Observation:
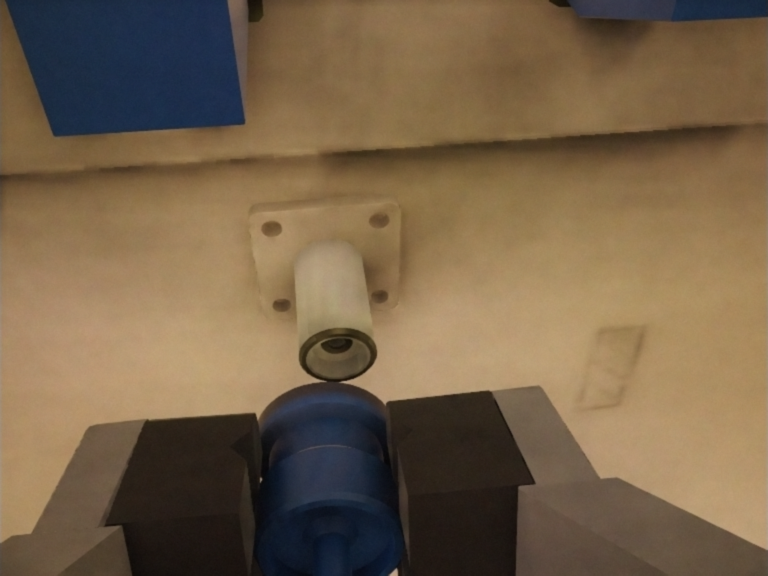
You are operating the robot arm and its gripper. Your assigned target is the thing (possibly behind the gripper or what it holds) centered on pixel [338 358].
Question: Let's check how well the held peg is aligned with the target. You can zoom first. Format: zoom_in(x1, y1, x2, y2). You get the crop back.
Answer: zoom_in(110, 226, 460, 576)
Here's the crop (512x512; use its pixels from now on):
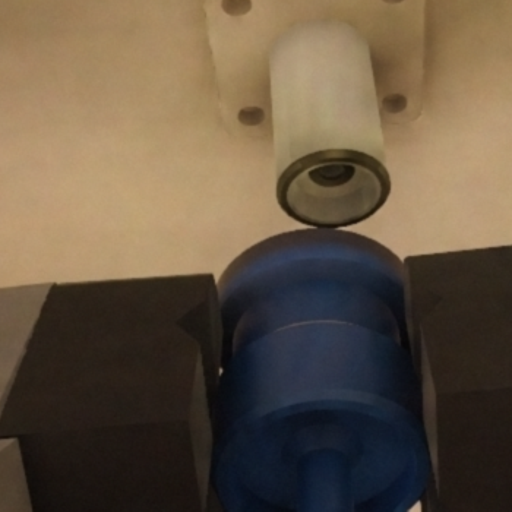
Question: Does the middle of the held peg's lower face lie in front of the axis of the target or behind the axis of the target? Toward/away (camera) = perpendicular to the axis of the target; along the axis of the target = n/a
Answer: Behind
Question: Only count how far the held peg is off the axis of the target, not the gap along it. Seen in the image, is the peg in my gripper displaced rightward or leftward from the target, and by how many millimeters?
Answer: Leftward, 2.1 mm
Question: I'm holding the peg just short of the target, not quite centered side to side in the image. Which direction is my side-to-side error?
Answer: Leftward.
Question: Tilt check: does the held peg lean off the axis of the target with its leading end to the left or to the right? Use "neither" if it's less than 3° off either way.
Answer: neither
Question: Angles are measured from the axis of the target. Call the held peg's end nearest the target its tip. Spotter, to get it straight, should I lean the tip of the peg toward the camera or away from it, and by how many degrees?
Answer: Toward the camera, 13°
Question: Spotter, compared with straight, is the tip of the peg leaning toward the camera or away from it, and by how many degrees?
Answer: Away from the camera, 13°
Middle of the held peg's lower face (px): (314, 304)
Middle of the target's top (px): (334, 194)
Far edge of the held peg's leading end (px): (321, 377)
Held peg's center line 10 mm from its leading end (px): (320, 412)
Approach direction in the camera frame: [-0.12, -0.69, 0.72]
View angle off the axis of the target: 49°
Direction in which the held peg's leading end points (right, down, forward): [-0.10, -0.51, 0.85]
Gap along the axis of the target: 6.7 mm
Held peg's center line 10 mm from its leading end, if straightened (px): (325, 433)
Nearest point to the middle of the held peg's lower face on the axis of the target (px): (342, 268)
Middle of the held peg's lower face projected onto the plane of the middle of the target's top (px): (308, 230)
